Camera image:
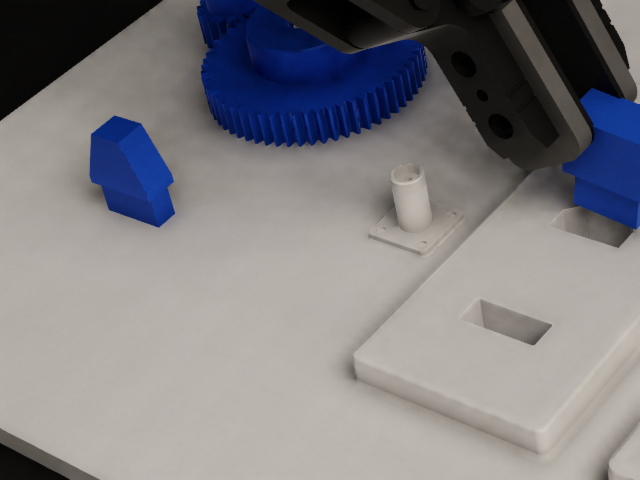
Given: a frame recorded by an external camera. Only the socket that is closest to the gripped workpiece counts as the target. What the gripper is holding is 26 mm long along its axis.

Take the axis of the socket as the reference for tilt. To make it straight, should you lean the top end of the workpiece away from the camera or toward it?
away

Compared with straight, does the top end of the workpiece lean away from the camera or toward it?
toward

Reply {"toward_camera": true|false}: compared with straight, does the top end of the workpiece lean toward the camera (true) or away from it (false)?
{"toward_camera": true}

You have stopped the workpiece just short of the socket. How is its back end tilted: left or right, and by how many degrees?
Right, 7°

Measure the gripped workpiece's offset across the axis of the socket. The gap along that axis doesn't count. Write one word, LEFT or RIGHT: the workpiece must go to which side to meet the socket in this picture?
LEFT

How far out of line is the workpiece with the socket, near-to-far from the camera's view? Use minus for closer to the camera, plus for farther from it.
+2.0 mm

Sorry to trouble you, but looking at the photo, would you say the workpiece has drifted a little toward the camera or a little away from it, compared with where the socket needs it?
away

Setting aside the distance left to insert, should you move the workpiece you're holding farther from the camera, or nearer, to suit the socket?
Nearer
